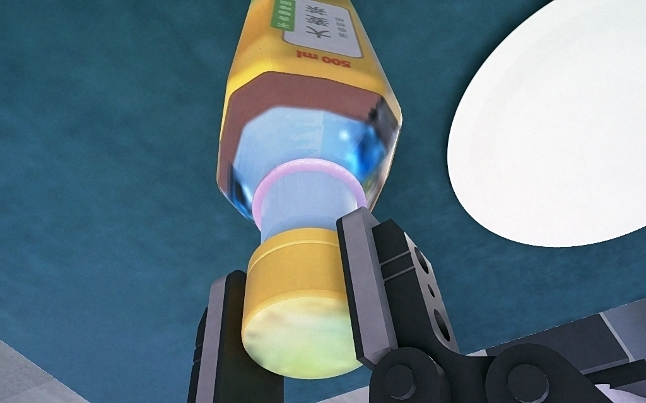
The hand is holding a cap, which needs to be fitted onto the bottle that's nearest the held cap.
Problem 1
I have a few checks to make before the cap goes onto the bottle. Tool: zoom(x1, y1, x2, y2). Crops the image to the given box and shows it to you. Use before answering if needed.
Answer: zoom(220, 130, 460, 370)
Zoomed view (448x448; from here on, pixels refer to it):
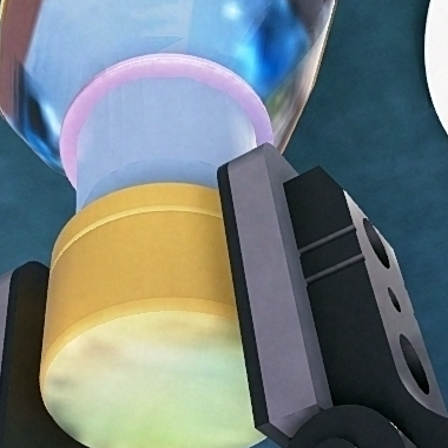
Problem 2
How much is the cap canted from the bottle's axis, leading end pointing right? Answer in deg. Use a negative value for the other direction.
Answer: +1
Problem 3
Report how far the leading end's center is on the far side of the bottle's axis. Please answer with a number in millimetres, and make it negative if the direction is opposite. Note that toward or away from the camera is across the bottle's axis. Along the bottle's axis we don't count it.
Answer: +2.1
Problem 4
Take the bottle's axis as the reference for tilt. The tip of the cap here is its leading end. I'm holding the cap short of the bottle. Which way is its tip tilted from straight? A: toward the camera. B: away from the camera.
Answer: A
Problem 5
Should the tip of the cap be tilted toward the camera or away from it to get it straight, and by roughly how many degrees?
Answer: Away from the camera, 2°
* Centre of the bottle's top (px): [170, 231]
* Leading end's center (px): [168, 267]
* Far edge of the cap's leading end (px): [170, 341]
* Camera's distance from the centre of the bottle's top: 12.3 cm
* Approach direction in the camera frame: [-0.04, -0.58, 0.81]
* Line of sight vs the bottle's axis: 42°
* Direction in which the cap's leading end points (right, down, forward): [-0.02, -0.62, 0.79]
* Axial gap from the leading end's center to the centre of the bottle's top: 5.0 mm
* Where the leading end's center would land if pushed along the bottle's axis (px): [168, 243]
